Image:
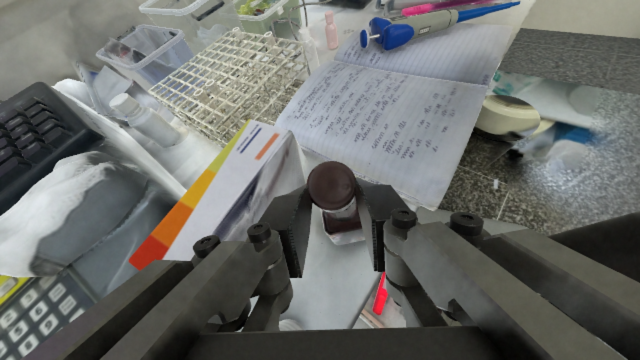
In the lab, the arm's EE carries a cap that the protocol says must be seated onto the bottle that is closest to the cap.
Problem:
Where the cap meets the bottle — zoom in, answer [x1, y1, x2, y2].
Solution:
[280, 150, 390, 260]
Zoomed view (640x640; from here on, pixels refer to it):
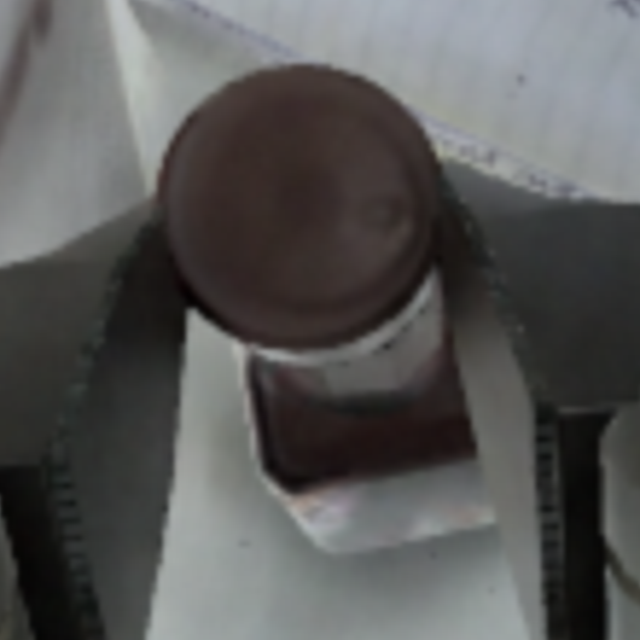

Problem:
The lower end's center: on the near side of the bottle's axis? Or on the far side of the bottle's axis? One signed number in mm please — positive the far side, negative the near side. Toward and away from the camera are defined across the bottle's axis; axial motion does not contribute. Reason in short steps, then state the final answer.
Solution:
Lower end at (310, 232), bottle at (353, 284)
Gap along the axis ≈ 28.4 mm
Pushed straight on, it lands at (341, 329)
Its miss has a component of 40.0 px to the near side
Scale that way ≈ 7.3 px/mm
Offset = 40.0 / 7.3 = 5.5 mm
So: -5.5

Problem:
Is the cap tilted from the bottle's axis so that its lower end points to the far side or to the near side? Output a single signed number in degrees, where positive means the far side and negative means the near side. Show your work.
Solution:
If it were straight, the cap would be seen about 27° from end-on
It's seen about 12° from end-on
Its top leans 27 - 12 = 15° to the near side, so its lower end points to the far side
So: 15

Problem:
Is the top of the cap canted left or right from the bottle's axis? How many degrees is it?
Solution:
0 degrees
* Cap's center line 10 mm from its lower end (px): (303, 211)
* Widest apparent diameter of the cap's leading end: 262 px
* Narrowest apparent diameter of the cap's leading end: 256 px
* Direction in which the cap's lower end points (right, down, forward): [0.13, 0.25, 0.96]
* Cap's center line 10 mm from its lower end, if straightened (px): (296, 188)
